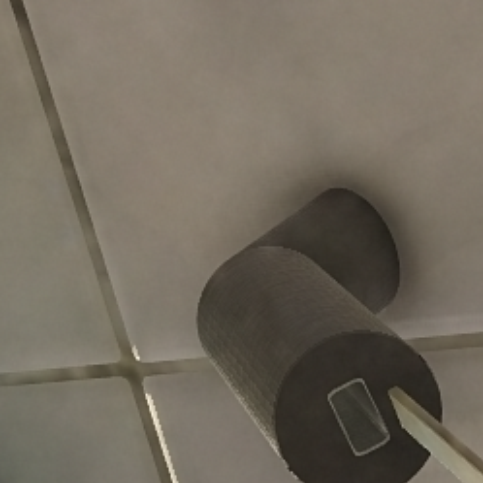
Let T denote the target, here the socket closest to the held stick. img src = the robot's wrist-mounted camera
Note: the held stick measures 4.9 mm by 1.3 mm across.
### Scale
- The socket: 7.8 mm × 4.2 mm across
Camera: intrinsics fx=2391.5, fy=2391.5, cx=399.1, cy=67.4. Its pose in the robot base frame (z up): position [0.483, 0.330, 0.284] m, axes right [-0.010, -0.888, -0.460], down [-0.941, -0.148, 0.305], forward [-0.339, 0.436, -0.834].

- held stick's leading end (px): (400, 406)
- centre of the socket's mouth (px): (359, 417)
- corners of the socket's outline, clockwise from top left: (328, 396), (360, 379), (389, 437), (357, 455)
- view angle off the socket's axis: 18°
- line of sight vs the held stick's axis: 22°
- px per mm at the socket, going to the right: 8.5
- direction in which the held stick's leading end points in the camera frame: [-0.29, -0.12, 0.95]
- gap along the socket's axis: 7.2 mm
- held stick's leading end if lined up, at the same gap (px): (372, 431)

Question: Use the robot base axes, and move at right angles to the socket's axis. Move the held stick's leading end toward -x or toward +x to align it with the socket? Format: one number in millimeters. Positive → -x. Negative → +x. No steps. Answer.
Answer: 2.4

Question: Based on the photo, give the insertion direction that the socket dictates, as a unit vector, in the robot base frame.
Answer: [-0.24, 0.64, -0.73]

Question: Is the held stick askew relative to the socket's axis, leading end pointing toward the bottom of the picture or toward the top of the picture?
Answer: up

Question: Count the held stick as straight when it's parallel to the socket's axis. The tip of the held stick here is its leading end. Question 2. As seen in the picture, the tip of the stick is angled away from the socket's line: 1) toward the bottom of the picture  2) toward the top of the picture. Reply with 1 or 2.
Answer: 2

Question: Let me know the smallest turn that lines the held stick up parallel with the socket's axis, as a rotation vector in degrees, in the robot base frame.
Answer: [-3, 1, 2]

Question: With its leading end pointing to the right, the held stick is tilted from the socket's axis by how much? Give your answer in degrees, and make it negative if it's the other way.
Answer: -4

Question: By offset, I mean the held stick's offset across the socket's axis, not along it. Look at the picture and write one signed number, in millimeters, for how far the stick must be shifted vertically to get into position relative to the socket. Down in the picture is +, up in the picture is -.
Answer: +2.7 mm
